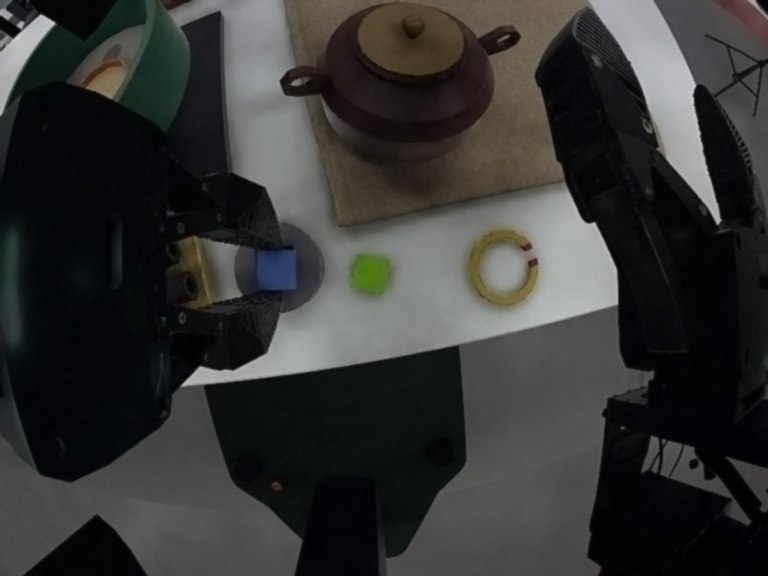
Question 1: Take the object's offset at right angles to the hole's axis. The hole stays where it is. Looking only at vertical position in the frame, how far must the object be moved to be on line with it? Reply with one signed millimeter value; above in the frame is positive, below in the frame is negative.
+2 mm
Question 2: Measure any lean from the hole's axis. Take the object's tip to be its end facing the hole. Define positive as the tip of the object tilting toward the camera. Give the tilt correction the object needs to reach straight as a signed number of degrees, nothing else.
12
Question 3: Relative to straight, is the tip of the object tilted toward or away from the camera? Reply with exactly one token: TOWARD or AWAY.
AWAY
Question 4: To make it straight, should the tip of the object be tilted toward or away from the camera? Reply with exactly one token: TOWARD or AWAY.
TOWARD
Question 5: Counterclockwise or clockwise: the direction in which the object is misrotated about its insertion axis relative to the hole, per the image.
clockwise
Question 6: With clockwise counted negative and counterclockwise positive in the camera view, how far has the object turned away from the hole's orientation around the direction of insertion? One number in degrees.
-5°
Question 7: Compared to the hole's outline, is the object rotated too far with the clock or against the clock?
with
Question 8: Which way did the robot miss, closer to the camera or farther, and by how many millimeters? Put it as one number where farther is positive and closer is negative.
-4 mm
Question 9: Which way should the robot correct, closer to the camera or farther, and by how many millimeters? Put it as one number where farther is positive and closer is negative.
+4 mm
